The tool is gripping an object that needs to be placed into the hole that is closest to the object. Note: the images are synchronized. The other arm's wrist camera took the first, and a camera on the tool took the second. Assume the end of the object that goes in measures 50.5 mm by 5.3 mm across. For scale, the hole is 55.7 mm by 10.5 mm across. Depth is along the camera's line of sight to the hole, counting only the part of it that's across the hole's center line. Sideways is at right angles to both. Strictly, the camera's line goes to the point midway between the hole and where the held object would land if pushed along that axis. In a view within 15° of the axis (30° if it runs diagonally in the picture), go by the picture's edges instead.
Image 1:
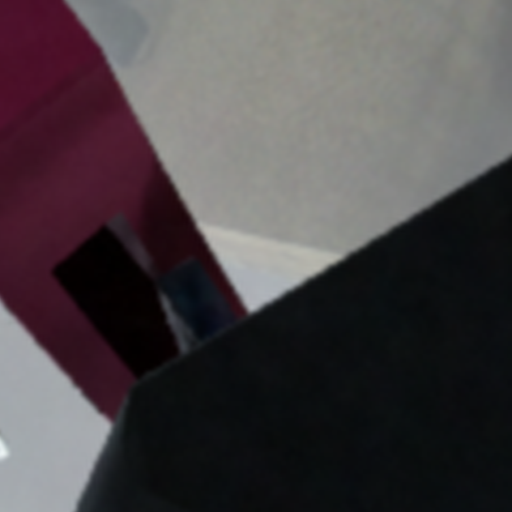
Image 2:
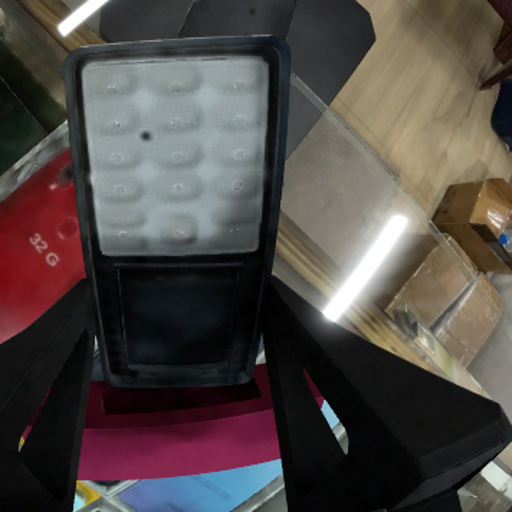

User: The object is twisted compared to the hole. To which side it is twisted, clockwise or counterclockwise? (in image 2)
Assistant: Clockwise

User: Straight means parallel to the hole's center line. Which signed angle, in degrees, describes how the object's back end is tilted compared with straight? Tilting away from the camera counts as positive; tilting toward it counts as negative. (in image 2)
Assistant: -7°

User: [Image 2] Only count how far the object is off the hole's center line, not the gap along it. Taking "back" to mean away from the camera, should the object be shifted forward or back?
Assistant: forward

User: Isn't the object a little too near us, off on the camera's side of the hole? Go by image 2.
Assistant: No
